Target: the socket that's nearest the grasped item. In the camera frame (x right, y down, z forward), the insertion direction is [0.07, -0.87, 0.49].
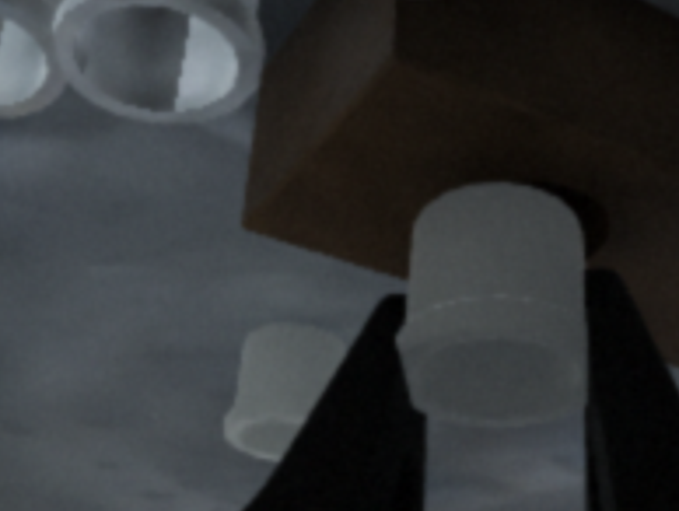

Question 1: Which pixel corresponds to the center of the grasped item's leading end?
(497, 231)

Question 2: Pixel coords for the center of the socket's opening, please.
(522, 230)

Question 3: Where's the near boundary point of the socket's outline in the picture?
(522, 180)

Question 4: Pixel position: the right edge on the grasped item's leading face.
(582, 230)

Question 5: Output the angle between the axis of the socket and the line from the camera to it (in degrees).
58.1

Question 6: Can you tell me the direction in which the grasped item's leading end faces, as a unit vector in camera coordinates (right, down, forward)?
[0.08, -0.84, 0.54]

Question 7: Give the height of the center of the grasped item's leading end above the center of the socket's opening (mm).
2

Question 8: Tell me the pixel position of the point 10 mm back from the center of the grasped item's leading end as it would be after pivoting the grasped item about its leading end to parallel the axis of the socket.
(496, 320)

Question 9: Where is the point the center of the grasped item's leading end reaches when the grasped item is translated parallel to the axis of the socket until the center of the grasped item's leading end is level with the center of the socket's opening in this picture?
(497, 210)

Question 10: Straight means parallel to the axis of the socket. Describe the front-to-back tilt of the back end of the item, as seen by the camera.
Leaning toward the camera

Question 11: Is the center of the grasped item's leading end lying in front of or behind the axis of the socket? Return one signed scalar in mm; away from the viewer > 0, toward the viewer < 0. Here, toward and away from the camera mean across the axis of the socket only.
-4

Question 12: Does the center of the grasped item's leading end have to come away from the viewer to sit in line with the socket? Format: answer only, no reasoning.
yes
